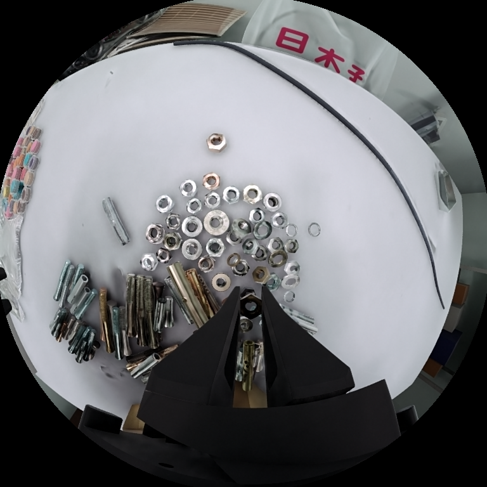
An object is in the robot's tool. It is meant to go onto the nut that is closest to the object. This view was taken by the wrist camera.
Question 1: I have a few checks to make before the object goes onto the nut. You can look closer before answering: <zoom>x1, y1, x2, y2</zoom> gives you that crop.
<zoom>200, 230, 300, 330</zoom>
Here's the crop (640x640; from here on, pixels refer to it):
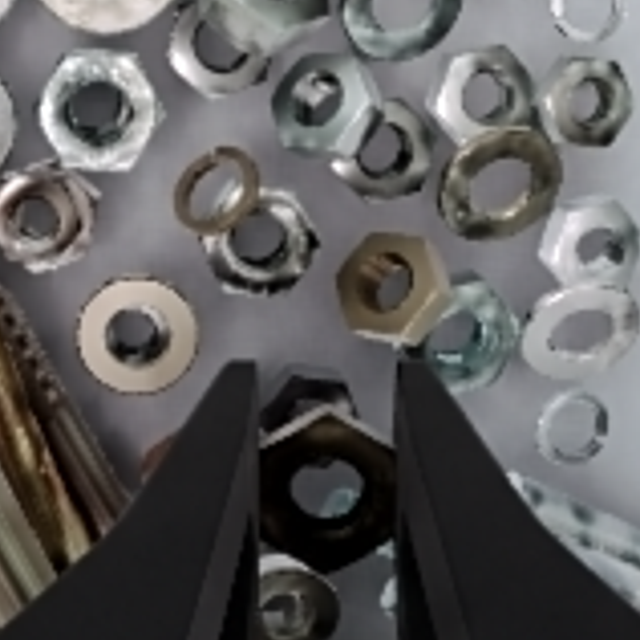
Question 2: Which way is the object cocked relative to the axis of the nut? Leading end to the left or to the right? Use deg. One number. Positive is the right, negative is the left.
3
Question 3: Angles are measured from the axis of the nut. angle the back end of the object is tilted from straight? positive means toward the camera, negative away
+14°
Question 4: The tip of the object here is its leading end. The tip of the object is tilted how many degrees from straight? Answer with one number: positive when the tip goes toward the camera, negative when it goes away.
-14°
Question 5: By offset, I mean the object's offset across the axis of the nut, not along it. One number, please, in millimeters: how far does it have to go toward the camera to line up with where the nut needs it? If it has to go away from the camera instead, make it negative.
-6 mm
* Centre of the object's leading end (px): [326, 481]
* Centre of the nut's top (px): [311, 424]
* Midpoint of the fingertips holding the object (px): [327, 404]
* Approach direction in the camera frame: [-0.12, -0.07, 0.99]
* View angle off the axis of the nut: 23 degrees
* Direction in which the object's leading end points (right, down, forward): [0.02, 0.14, 0.99]
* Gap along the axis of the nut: 30 mm
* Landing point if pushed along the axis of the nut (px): [290, 387]
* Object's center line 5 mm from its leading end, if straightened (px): [333, 501]
